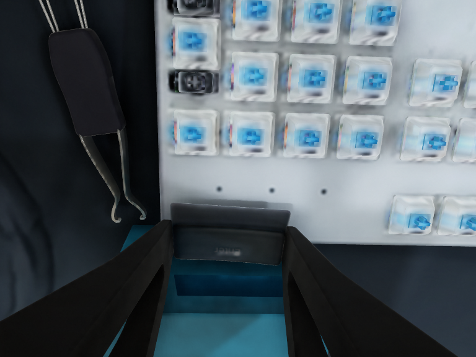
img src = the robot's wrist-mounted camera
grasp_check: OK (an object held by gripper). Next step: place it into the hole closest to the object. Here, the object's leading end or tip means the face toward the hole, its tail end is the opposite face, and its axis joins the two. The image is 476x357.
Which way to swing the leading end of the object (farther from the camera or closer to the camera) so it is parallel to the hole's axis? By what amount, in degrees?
Closer, 1°

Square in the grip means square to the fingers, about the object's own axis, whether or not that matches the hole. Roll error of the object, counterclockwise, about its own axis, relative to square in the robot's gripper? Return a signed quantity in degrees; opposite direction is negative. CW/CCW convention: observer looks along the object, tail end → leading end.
-1

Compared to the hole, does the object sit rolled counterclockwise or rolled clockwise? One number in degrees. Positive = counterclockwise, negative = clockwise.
-3

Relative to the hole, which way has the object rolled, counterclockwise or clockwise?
Clockwise

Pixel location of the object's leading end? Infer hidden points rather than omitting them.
(227, 256)

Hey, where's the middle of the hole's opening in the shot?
(230, 285)

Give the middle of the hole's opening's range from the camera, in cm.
13.3 cm

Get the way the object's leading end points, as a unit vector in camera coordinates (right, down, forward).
[-0.06, 0.89, 0.44]

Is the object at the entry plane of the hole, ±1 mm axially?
No

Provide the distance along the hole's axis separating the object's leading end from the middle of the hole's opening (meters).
0.0132 m

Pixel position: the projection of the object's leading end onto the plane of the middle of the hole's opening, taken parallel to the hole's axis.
(226, 284)

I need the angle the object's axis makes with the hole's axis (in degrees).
1°
